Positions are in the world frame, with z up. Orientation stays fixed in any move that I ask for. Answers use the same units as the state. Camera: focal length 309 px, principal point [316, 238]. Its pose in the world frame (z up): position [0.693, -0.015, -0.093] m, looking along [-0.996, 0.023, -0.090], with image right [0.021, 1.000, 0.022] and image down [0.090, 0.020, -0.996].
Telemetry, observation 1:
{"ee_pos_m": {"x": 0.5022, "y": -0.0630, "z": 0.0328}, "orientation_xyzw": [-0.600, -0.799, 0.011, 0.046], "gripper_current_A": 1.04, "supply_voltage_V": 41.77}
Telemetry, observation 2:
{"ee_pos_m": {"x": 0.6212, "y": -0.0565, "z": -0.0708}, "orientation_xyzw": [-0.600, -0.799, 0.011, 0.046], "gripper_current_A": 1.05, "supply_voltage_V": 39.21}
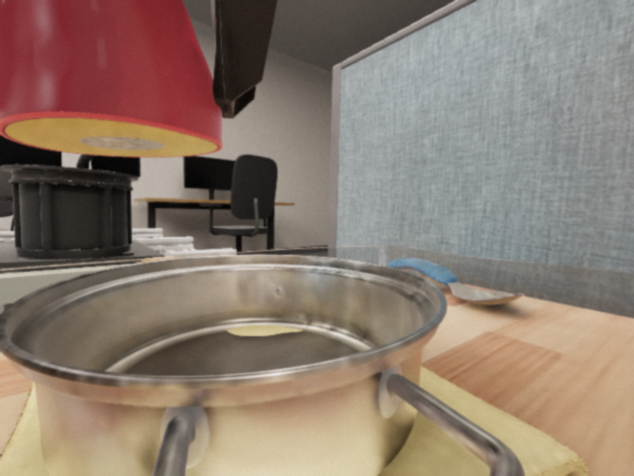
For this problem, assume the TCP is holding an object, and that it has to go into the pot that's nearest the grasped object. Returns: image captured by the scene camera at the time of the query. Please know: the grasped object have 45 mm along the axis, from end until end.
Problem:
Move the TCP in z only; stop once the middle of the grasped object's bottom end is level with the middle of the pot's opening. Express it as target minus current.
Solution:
{"x": 0.0000, "y": 0.0000, "z": -0.0338}
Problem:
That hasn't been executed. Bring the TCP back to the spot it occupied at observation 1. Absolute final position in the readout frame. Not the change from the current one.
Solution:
{"x": 0.5022, "y": -0.0630, "z": 0.0328}
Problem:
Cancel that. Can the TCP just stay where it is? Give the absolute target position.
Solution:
{"x": 0.6212, "y": -0.0565, "z": -0.0708}
